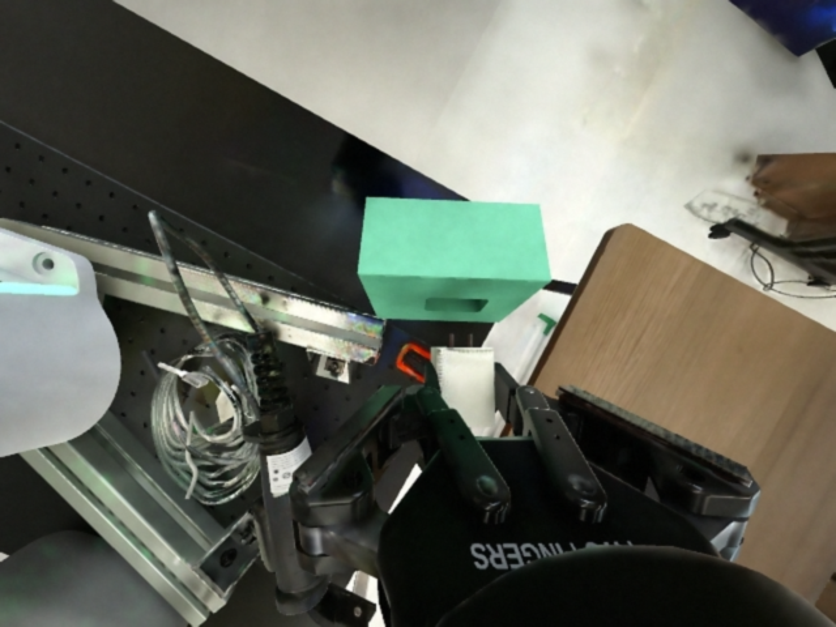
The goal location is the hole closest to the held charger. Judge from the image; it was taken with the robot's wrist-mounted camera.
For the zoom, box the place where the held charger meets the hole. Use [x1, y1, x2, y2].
[360, 230, 560, 430]
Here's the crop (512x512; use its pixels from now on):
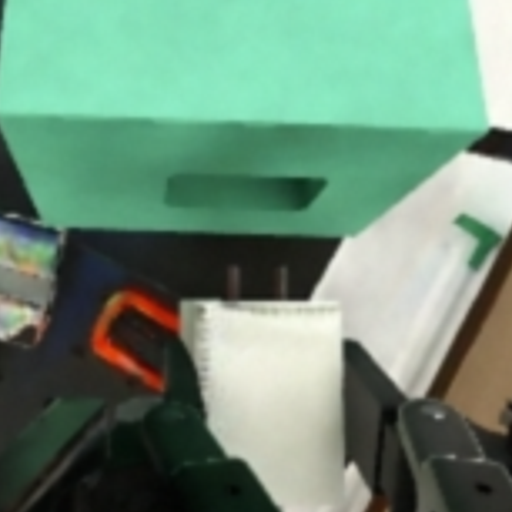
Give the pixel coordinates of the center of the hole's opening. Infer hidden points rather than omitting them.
(241, 193)
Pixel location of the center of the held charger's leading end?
(256, 266)
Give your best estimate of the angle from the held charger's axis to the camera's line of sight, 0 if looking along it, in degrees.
87
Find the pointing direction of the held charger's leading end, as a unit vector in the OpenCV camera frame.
[0.01, -0.99, 0.13]
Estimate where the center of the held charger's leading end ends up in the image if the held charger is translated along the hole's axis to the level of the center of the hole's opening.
(254, 191)
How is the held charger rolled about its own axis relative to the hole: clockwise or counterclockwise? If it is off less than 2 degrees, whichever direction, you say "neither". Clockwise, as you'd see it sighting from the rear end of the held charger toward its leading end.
Clockwise
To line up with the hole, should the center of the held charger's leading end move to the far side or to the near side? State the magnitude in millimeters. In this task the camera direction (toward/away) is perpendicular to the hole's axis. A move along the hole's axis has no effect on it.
Hard to tell from this view: probably between 1.0 mm to the near side and 11.0 mm to the far side. I'd look again from closer, or from another side.
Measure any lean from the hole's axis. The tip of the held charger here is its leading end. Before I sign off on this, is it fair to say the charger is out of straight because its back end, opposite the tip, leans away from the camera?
Yes
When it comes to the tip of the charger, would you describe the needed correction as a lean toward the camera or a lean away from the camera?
Away
